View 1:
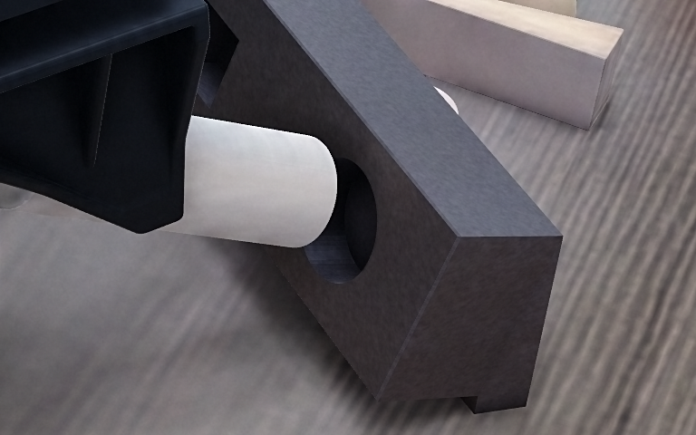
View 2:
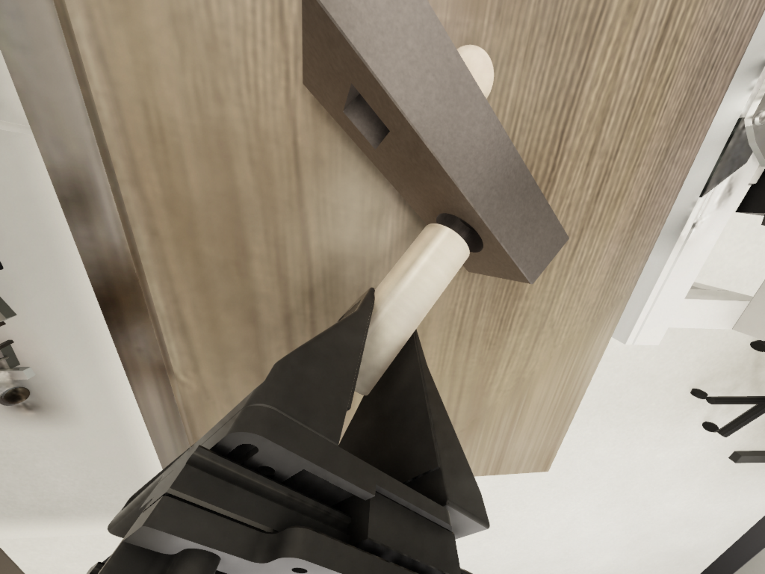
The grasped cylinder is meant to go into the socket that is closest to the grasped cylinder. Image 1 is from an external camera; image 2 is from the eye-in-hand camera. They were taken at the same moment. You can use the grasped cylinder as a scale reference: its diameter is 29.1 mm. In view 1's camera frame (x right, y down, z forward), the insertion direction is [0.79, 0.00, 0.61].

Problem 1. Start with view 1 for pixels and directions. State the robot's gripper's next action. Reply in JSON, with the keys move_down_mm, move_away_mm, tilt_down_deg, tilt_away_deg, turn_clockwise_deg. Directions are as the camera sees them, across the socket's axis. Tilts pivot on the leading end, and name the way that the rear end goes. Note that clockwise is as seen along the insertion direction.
{"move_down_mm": 7.4, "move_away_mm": -0.8, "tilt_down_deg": 6, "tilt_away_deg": 4, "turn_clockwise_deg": 0}
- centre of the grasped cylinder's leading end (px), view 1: [299, 191]
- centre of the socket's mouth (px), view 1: [337, 220]
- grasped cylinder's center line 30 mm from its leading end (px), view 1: [209, 177]
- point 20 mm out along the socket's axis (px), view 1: [275, 220]
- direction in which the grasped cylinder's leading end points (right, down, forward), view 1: [0.74, 0.11, 0.66]
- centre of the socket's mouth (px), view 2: [458, 233]
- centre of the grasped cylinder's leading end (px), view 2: [446, 242]
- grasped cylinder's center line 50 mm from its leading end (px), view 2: [392, 313]
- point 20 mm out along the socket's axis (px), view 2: [437, 259]
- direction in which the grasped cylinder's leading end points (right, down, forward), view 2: [0.61, -0.77, 0.19]
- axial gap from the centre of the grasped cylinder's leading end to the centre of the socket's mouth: 12 mm
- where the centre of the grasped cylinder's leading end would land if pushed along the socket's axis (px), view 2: [459, 227]
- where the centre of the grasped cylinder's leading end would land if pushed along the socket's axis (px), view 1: [336, 191]
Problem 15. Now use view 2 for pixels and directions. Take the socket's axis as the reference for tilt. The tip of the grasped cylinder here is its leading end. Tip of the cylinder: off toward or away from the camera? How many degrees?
Away, 7°
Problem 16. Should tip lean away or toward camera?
toward
